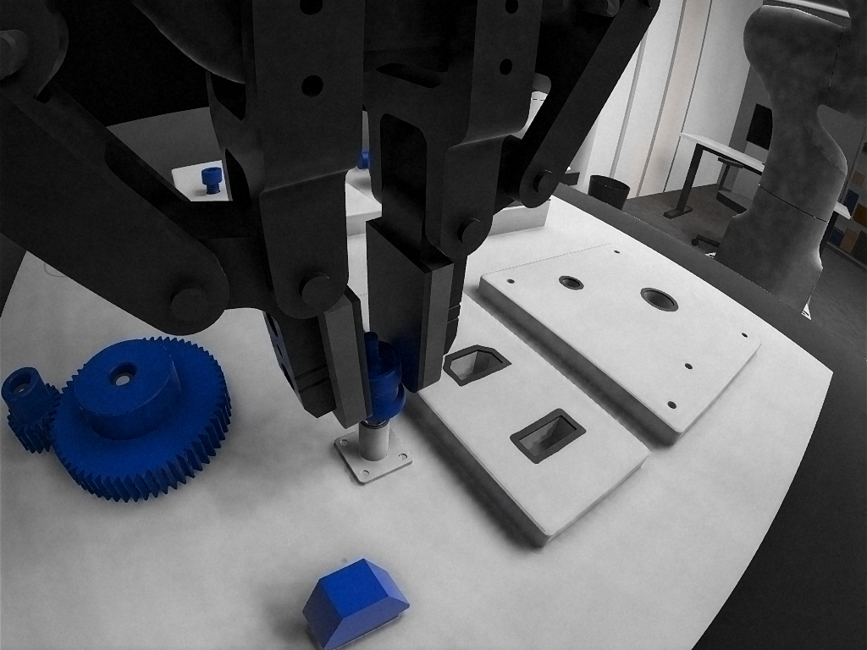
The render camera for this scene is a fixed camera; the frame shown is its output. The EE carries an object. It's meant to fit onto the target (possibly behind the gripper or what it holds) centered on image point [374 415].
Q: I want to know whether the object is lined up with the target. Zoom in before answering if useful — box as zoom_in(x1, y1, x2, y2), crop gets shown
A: zoom_in(270, 280, 450, 460)
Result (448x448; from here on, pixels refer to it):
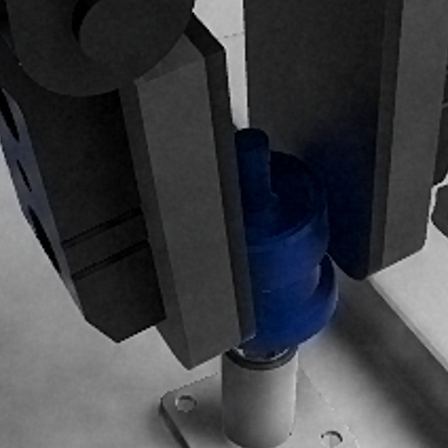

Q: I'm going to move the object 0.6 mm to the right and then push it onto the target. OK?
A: No. That move goes the wrong way. Swing the object's top 6 degrees to the right and 5 degrees further from the camera, pivoting on its bottom. Move the object 0.6 mm to the left. Then push it straight on.
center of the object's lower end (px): (266, 297)
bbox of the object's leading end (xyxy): [195, 245, 337, 355]
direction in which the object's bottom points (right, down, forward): [-0.02, 0.75, 0.66]
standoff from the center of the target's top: 6.1 mm
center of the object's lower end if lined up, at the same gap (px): (260, 297)
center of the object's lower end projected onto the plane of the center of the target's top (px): (265, 337)
